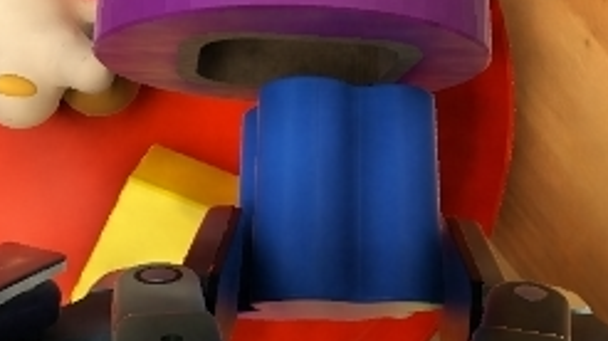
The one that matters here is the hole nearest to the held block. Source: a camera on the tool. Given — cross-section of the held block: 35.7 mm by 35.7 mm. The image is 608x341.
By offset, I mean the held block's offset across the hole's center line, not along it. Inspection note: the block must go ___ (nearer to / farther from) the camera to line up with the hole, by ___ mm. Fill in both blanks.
Nearer to, 14.9 mm
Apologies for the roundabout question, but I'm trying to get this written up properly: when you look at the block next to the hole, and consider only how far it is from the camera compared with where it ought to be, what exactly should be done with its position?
Move it closer to the camera
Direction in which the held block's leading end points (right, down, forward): [-0.02, -0.90, 0.44]
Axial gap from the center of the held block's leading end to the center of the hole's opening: 5.1 mm
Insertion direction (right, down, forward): [0.00, -0.94, 0.33]
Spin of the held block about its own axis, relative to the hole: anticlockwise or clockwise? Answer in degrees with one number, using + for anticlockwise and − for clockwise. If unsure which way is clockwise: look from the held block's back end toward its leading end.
-6
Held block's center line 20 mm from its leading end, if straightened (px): (335, 206)
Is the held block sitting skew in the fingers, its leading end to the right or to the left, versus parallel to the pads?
Left
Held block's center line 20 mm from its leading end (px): (336, 204)
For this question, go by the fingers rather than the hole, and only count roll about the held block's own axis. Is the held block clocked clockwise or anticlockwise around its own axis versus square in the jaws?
Clockwise
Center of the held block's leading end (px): (336, 107)
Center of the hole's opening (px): (295, 65)
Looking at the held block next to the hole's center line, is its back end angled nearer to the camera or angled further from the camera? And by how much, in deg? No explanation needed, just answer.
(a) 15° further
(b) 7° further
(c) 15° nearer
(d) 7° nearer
d
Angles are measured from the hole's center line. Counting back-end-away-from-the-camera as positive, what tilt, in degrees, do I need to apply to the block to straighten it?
7 degrees
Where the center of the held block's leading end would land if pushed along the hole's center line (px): (336, 83)
